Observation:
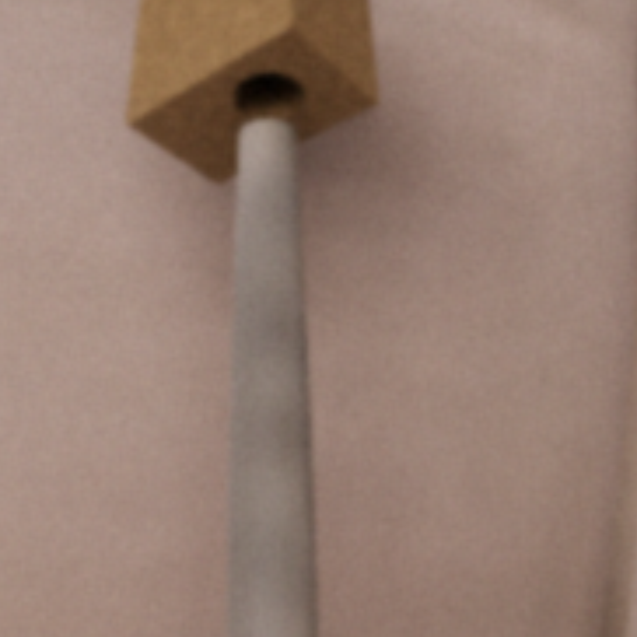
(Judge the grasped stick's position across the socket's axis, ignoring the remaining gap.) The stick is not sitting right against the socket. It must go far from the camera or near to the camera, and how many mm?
Near to the camera, by 4 mm.
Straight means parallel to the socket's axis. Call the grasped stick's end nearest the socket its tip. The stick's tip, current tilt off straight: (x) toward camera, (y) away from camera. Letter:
x
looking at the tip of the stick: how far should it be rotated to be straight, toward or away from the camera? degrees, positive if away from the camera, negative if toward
+7°
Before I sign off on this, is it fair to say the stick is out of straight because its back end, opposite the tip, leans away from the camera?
Yes
